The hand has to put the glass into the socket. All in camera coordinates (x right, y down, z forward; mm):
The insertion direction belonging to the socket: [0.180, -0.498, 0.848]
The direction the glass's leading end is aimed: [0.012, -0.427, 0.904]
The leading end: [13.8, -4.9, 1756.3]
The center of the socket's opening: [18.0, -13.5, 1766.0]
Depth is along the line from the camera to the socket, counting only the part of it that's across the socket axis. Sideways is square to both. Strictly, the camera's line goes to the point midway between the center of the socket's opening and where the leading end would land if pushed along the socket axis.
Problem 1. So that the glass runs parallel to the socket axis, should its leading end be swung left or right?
Right
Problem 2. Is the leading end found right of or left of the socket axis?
Left
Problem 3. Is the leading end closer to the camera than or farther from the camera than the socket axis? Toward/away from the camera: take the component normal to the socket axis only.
Farther
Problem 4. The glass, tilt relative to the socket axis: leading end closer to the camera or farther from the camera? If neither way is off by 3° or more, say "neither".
Farther
